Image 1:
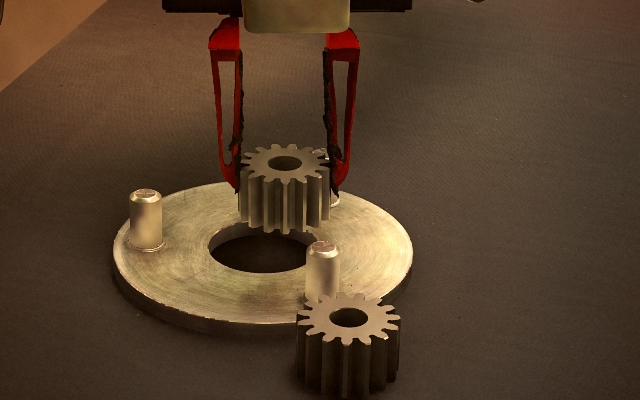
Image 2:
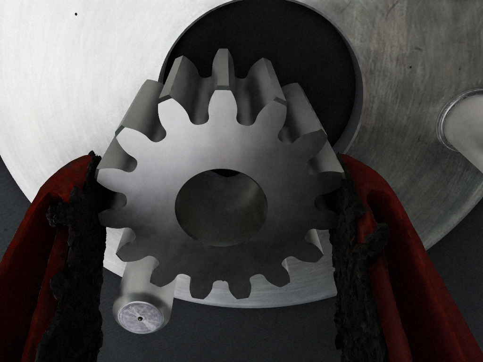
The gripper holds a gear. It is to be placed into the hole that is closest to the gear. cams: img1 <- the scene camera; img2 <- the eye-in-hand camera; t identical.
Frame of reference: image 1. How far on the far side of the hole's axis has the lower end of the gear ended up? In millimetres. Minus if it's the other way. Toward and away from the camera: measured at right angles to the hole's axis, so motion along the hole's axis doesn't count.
3.8
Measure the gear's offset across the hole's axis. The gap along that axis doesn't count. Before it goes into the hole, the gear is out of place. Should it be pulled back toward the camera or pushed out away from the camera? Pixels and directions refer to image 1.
Pulled back
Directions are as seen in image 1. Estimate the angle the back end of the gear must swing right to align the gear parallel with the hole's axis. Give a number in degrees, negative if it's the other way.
1
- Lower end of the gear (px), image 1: (284,213)
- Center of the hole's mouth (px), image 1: (263,245)
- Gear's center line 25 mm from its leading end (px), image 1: (284,163)
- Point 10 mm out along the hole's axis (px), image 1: (263,226)
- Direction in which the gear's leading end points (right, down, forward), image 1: [-0.01, 0.89, 0.45]
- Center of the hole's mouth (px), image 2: (261,108)
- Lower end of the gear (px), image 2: (222,146)
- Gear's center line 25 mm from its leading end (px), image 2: (221,209)
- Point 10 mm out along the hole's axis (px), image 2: (264,123)
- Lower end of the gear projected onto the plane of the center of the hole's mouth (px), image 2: (223,121)
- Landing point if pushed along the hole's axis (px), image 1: (283,242)
